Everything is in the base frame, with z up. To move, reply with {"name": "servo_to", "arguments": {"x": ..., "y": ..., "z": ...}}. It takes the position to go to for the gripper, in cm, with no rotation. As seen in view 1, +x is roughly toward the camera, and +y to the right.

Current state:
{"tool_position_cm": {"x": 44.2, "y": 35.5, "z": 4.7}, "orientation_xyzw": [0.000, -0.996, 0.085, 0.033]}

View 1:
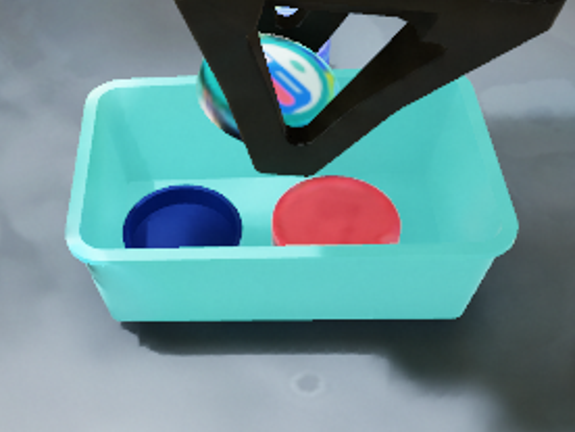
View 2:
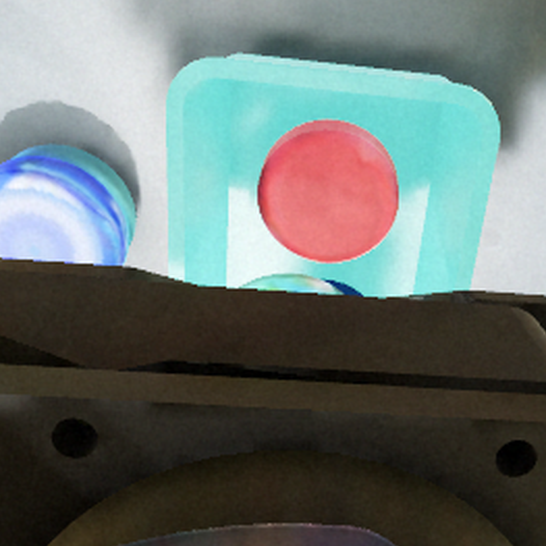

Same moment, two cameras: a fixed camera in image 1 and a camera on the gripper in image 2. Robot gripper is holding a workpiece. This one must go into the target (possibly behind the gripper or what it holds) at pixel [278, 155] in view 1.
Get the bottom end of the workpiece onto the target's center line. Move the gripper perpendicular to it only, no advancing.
{"name": "servo_to", "arguments": {"x": 44.7, "y": 35.8, "z": 4.7}}

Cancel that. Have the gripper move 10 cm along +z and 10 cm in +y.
{"name": "servo_to", "arguments": {"x": 44.2, "y": 45.5, "z": 14.7}}
